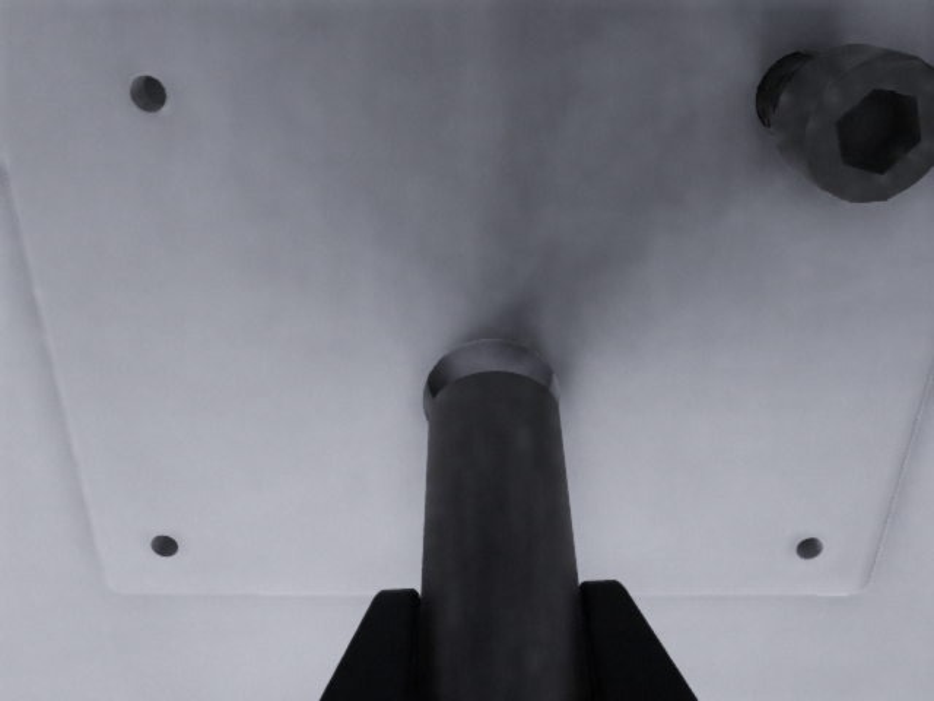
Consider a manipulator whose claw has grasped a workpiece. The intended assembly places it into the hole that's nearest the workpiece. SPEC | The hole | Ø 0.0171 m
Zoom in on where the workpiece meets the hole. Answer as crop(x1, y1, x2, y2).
crop(240, 171, 770, 701)
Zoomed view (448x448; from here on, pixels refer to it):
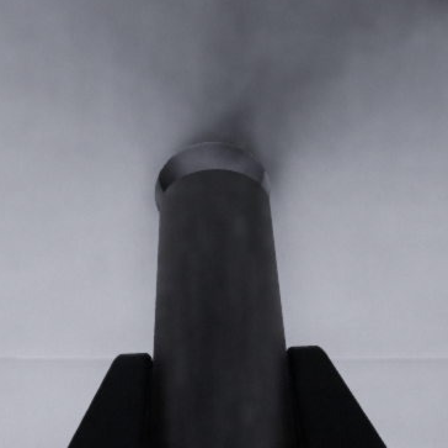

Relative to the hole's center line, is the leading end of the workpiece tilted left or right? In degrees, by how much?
1° right

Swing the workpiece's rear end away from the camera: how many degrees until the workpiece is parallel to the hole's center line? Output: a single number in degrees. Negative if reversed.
-17

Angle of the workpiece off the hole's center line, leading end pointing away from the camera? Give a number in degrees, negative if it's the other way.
-17
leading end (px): (214, 205)
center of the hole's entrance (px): (212, 194)
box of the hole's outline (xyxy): [156, 142, 269, 241]
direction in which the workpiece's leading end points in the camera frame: [0.00, -0.68, 0.73]
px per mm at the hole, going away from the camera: 5.8
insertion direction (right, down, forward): [-0.01, -0.44, 0.90]
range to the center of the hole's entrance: 10.4 cm
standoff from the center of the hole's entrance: 3.3 mm
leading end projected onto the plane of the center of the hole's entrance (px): (214, 194)
